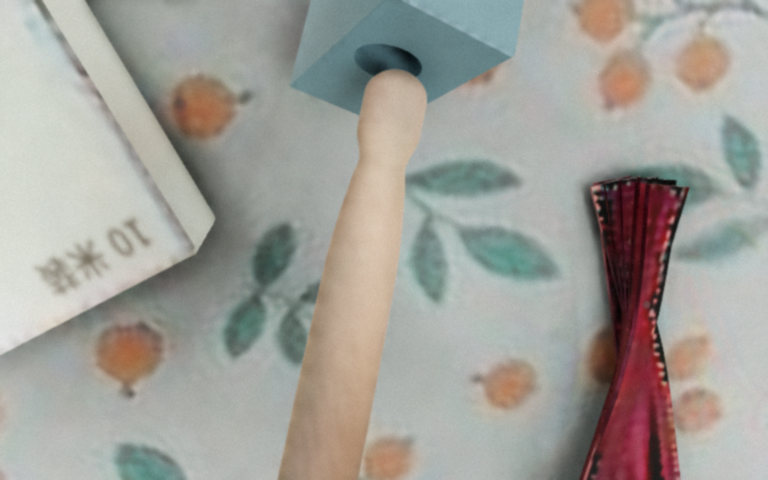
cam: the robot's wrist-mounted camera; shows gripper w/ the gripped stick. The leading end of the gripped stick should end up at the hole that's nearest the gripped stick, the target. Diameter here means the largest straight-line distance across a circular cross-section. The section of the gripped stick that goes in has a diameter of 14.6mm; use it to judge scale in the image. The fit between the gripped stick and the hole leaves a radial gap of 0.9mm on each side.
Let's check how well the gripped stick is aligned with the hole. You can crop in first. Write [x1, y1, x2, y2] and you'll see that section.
[150, 0, 500, 350]
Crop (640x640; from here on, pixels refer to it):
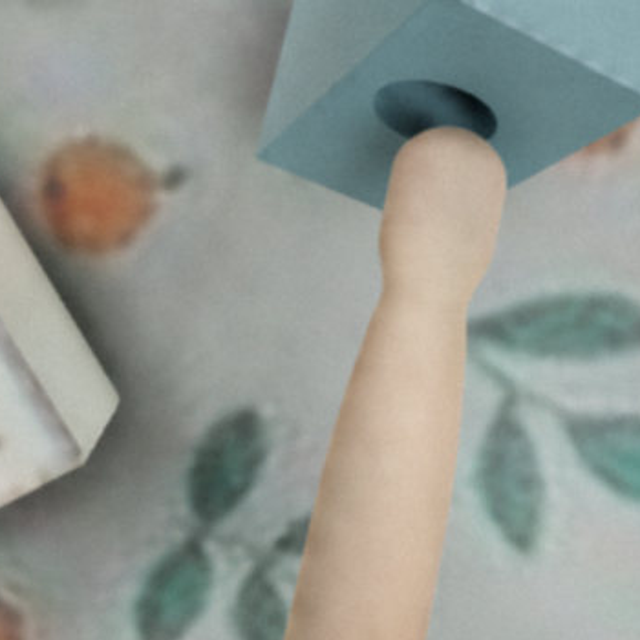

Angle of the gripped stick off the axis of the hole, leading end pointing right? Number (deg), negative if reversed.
0

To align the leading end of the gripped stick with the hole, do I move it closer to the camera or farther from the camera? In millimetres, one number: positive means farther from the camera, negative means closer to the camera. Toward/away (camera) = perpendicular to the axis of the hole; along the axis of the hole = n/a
2

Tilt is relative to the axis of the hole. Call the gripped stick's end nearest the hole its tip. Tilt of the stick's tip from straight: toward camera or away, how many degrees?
Toward, 3°

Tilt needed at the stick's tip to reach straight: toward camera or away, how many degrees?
Away, 3°
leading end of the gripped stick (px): [458, 132]
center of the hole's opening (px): [434, 115]
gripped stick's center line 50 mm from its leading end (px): [380, 514]
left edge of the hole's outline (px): [372, 101]
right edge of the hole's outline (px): [496, 129]
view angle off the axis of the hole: 62°
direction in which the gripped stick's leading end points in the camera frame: [0.19, -0.96, 0.18]
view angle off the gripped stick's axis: 65°
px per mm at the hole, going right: 7.7
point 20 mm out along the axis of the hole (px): [404, 256]
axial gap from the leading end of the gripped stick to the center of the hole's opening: 3 mm
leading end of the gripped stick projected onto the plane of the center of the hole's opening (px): [462, 112]
